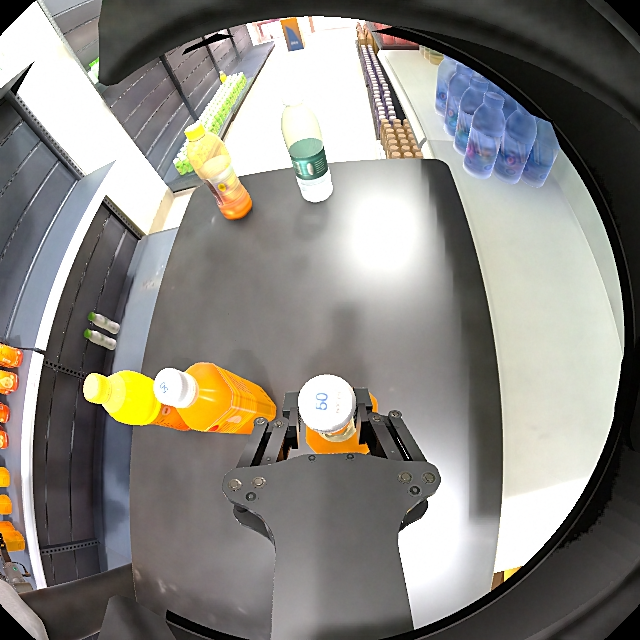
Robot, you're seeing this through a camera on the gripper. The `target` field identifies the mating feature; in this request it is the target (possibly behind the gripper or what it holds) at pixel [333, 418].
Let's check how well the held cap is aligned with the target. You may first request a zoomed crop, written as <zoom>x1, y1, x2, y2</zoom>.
<zoom>270, 350, 370, 450</zoom>
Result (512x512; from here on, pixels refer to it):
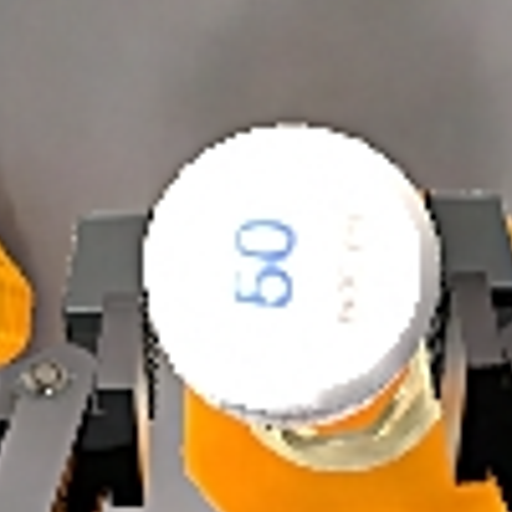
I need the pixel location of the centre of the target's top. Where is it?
(325,352)
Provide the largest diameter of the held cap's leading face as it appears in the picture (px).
272 px
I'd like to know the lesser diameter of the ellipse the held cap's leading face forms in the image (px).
262 px
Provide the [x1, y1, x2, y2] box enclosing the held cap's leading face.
[154, 164, 425, 428]
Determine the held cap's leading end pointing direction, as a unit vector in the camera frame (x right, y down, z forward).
[0.01, 0.44, 0.90]
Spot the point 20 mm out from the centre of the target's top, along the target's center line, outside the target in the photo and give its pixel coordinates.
(304,344)
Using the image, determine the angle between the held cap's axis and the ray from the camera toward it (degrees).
9 degrees
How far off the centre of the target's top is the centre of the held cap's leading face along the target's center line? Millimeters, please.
Hard to tell from nearly end-on: roughly 8 to 30 mm. A side view would settle it.
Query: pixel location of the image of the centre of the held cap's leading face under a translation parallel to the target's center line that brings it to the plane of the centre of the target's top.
(317,310)
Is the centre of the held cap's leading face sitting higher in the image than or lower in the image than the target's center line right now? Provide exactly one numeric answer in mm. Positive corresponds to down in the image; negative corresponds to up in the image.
-5.7
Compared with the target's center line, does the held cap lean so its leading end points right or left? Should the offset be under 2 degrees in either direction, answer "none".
left
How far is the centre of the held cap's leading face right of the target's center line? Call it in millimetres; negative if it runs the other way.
-1.0
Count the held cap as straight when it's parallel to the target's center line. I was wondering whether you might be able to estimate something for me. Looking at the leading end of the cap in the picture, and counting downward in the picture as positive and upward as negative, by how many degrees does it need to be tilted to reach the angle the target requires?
-4°
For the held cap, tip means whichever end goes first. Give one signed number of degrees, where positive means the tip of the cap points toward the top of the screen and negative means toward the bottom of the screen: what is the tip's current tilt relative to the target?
-4
